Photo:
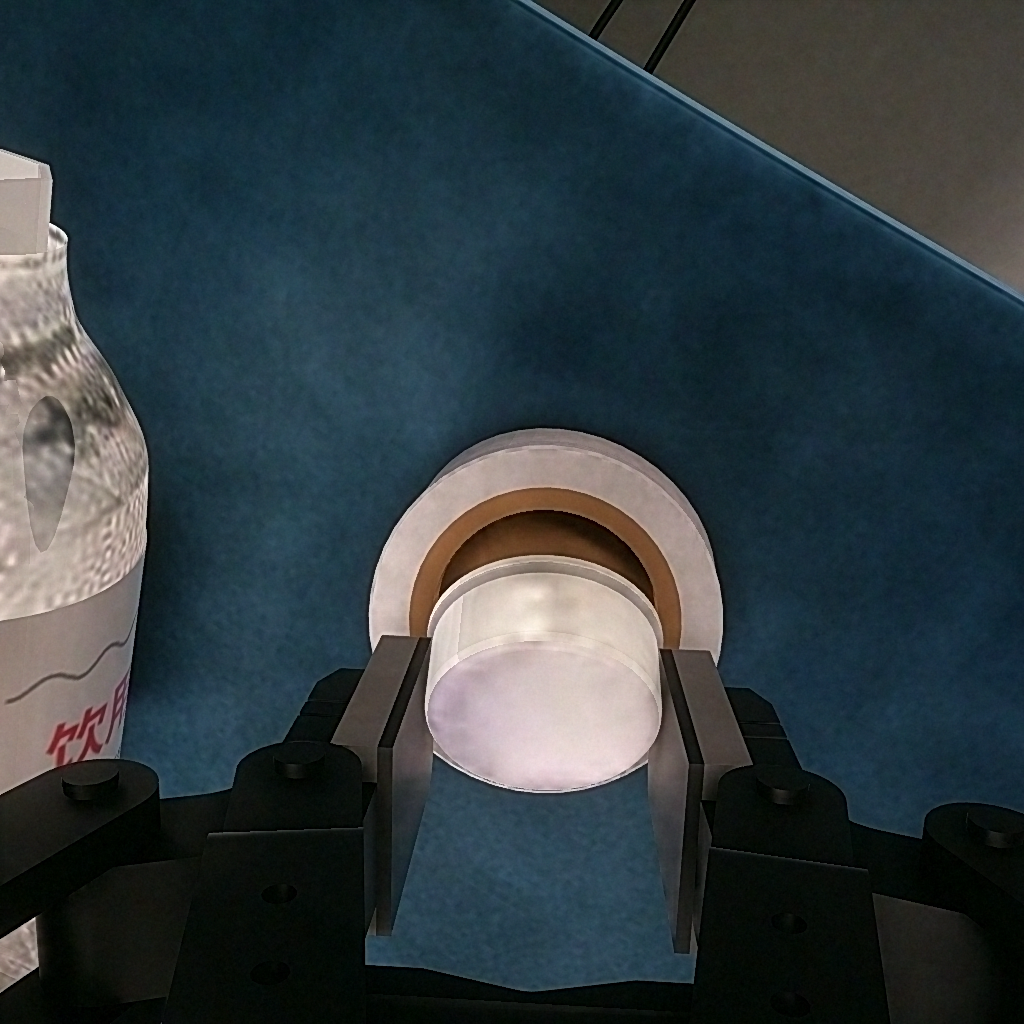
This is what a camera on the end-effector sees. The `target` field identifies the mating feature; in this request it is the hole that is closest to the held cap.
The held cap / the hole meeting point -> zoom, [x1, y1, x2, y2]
[340, 490, 760, 910]
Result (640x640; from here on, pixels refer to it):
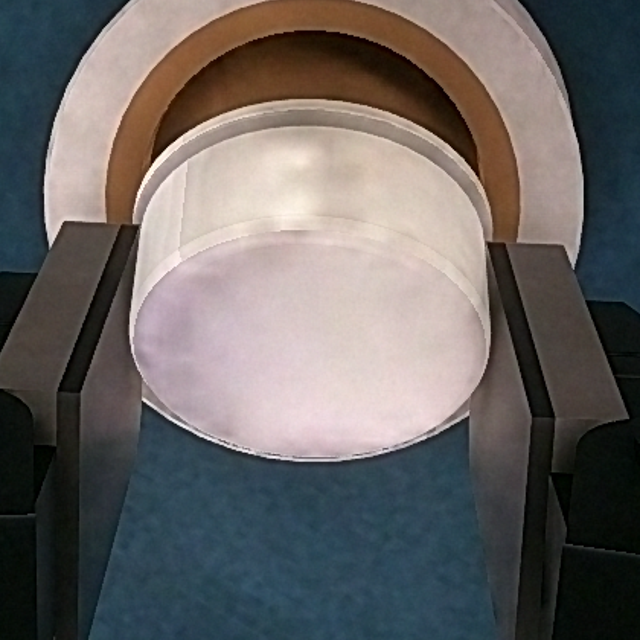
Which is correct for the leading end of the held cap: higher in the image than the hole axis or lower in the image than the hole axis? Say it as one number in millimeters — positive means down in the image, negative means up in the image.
-0.6
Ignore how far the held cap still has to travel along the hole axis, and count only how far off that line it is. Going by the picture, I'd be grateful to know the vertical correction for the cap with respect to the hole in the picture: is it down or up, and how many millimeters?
Down, 0.6 mm
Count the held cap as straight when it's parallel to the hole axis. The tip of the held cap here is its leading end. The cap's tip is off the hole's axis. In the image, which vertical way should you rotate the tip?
Down
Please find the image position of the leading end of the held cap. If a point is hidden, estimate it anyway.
(312, 228)
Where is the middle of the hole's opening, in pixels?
(311, 202)
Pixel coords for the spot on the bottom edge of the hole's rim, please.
(311, 371)
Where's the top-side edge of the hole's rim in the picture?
(312, 30)
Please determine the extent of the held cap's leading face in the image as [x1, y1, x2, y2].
[133, 97, 491, 343]
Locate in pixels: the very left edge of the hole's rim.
(138, 200)
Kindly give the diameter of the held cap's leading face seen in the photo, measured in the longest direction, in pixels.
358
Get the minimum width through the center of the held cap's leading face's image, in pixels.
246
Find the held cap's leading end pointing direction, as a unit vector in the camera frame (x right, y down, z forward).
[0.05, -0.65, 0.76]
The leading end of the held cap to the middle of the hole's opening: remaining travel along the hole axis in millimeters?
Unclear from nearly end-on: probably 1 to 19 mm. A side view would settle it.
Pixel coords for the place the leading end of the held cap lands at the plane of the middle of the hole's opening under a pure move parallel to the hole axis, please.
(315, 196)
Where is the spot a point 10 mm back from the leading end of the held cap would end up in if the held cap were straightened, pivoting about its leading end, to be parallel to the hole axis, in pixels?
(309, 256)
